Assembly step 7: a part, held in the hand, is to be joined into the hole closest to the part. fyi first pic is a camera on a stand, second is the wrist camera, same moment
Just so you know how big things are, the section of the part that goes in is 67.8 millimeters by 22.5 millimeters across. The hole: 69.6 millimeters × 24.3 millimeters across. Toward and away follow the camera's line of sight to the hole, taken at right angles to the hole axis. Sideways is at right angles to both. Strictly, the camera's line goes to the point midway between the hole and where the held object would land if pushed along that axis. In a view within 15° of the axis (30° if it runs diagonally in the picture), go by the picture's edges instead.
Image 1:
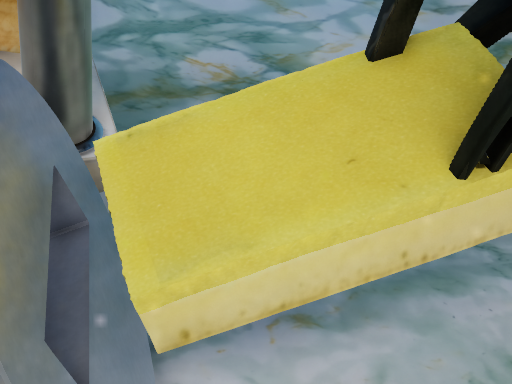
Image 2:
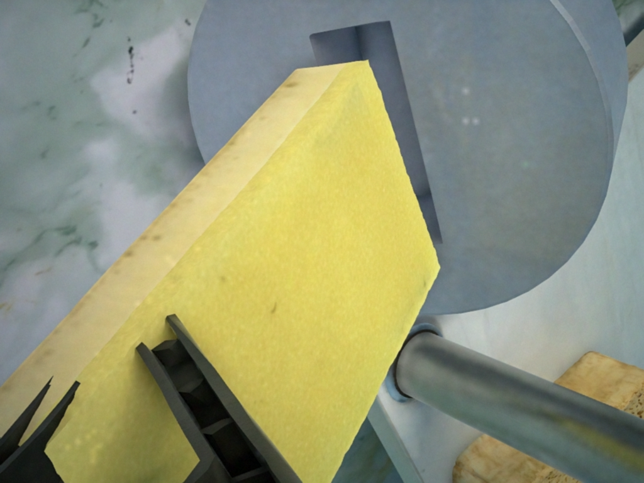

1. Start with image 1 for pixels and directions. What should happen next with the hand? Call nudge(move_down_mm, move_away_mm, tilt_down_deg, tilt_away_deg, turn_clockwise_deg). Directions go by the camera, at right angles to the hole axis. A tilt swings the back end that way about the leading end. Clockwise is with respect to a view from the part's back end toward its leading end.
nudge(3.7, 2.5, -1, -10, 1)
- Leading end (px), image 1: (119, 240)
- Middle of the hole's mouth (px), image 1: (69, 272)
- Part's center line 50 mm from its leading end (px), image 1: (296, 181)
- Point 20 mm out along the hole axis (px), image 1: (138, 248)
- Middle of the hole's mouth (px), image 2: (379, 144)
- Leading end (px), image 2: (374, 172)
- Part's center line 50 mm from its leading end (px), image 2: (283, 304)
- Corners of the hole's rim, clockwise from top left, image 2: (307, 33), (390, 19), (443, 244), (369, 244)
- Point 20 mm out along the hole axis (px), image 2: (354, 178)
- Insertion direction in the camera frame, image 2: [0.39, -0.56, 0.73]
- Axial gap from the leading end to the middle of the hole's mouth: 16 mm
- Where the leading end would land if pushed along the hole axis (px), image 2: (393, 144)
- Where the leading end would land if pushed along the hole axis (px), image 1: (62, 260)
